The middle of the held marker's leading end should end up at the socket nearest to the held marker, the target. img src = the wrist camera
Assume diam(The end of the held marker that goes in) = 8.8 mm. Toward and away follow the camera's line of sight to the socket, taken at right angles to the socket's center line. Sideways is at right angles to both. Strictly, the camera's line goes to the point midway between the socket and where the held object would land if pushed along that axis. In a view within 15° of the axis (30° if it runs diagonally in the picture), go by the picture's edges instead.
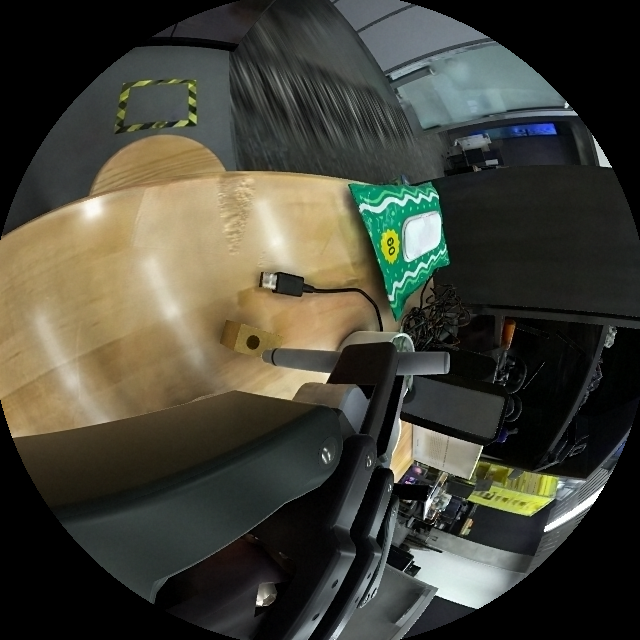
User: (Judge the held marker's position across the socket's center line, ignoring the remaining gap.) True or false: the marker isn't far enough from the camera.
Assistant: False

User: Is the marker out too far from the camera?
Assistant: Yes

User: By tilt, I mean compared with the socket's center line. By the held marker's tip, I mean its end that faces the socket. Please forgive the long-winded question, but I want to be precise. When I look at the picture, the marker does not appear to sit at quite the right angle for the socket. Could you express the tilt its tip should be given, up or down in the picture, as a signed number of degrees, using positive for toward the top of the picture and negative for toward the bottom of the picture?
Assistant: +11°

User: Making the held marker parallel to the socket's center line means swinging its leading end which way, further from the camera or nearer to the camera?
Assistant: Further

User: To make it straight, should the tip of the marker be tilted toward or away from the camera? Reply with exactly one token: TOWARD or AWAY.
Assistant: AWAY

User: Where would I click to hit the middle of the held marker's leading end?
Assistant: (260, 355)

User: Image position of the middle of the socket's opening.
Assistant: (253, 342)

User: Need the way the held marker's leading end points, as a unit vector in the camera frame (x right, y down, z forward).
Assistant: [-0.80, 0.06, 0.60]

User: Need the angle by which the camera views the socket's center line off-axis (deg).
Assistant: 27

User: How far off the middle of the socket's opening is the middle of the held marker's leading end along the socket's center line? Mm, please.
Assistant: 8.0 mm

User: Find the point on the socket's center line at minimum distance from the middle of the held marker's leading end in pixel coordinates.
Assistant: (258, 344)

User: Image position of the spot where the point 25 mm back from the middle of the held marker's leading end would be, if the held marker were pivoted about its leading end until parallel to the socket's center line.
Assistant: (281, 365)

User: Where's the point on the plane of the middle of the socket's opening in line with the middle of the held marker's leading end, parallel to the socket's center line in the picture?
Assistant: (254, 353)
